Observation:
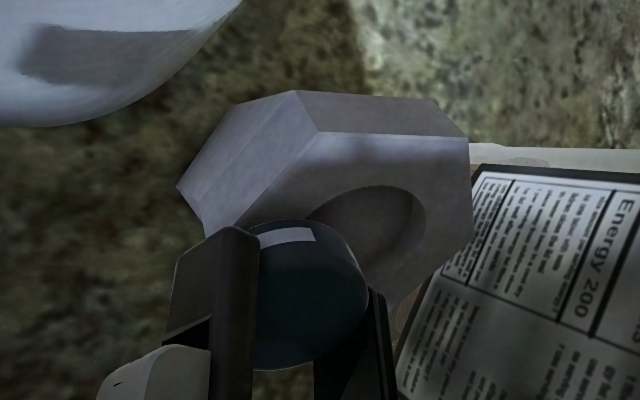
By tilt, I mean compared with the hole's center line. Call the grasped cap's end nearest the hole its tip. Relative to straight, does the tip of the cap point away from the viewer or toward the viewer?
away
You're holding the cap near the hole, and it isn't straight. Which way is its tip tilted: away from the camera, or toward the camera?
away
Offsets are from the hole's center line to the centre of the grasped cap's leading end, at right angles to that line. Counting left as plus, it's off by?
22.2 mm
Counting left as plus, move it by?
-22.2 mm
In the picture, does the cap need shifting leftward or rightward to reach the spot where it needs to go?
It needs shifting rightward.
